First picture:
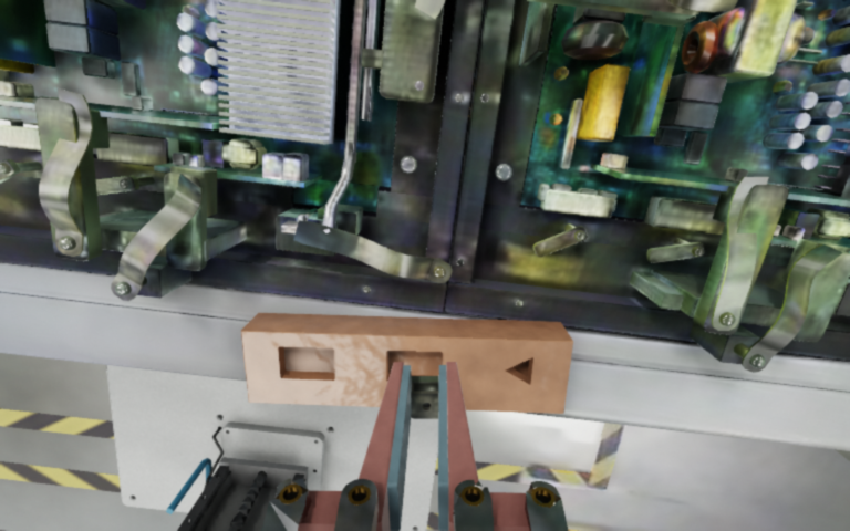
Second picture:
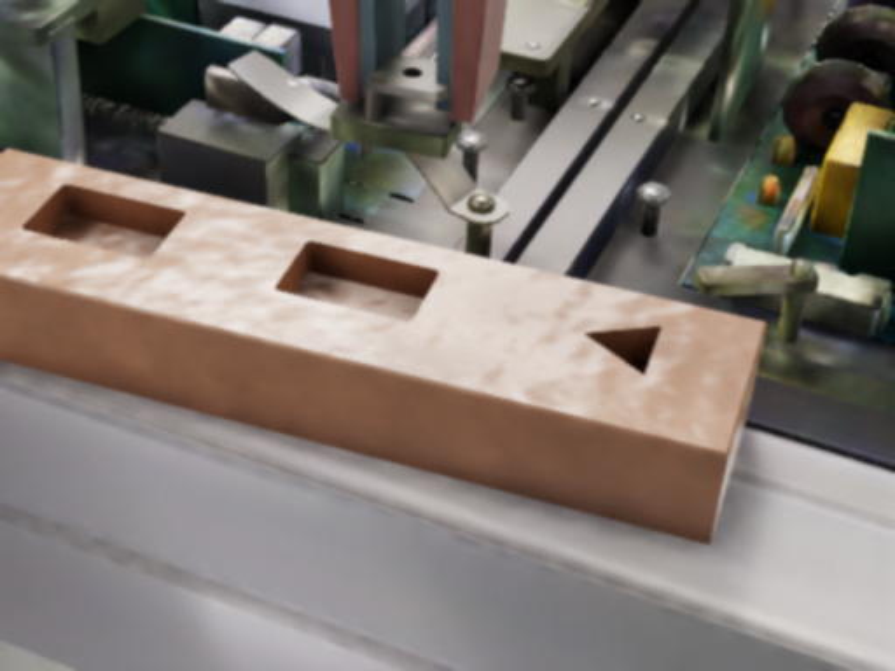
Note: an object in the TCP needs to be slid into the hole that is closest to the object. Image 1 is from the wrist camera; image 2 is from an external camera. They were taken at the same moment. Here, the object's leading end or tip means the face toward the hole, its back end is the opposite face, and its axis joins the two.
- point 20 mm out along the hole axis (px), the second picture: (359, 197)
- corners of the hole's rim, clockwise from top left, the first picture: (386, 350), (443, 352), (441, 384), (386, 382)
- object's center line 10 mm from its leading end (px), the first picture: (420, 401)
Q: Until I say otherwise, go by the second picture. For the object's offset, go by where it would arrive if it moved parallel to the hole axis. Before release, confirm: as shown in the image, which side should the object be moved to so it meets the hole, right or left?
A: Left
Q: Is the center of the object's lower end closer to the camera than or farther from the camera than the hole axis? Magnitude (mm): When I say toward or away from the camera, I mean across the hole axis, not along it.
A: farther, 6 mm
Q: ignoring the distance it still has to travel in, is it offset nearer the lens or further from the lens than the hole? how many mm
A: further from the lens, 6 mm
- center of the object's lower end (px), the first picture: (421, 388)
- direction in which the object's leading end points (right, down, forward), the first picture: [0.03, -0.28, 0.96]
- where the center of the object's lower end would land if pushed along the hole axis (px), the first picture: (423, 354)
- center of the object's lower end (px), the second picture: (396, 132)
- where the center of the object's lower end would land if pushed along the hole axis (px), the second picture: (391, 264)
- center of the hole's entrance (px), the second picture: (357, 280)
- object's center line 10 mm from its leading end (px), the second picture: (397, 87)
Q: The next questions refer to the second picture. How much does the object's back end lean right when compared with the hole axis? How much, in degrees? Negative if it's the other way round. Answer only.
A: 0
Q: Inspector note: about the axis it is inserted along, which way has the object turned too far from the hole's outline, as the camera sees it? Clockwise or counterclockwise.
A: counterclockwise
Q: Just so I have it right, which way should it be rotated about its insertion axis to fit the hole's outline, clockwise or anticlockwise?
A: Clockwise
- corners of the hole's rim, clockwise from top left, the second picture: (308, 240), (440, 270), (410, 322), (272, 289)
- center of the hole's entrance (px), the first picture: (414, 367)
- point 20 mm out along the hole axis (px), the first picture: (412, 388)
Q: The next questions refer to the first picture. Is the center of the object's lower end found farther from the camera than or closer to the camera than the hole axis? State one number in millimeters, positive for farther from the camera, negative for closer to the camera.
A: -8
